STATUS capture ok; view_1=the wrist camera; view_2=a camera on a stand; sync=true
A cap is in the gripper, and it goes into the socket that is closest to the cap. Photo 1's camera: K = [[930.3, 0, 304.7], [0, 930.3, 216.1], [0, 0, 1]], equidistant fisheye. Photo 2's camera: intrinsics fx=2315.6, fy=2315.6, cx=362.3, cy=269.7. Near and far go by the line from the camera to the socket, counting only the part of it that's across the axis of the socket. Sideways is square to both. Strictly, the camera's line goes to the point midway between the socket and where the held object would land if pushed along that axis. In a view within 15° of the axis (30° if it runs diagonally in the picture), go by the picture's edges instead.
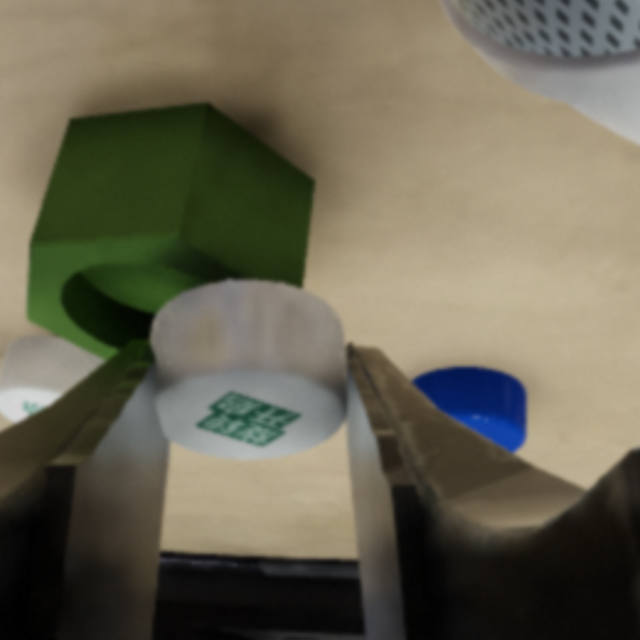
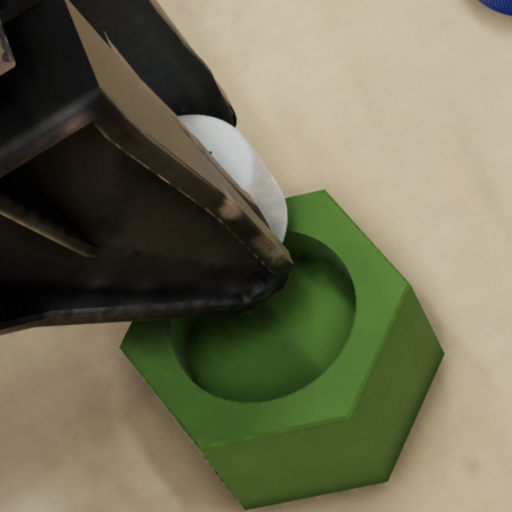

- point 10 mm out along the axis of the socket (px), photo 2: (244, 286)
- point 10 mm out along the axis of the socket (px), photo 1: (142, 370)

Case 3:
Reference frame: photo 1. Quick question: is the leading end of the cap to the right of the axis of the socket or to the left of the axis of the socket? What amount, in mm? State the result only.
right, 15.4 mm
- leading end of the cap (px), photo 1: (247, 334)
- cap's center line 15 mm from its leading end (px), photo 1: (247, 419)
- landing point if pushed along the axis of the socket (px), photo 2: (210, 248)

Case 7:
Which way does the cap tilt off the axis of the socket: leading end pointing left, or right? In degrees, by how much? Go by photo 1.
left, 7°

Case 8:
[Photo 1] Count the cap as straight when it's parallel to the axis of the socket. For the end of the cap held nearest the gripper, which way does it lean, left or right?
right
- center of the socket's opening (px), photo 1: (153, 316)
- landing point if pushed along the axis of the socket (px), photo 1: (250, 314)

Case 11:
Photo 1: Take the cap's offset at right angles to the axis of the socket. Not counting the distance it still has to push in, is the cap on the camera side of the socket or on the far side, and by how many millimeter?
On the camera side, 6.3 mm.

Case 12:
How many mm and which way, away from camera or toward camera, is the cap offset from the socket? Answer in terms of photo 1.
6.3 mm toward the camera.

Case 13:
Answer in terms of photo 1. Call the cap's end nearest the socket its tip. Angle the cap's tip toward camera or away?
toward

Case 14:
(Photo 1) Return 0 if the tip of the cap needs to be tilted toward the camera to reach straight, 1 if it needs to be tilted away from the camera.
0
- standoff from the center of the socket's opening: 3.6 mm
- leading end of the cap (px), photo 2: (203, 237)
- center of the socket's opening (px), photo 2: (262, 314)
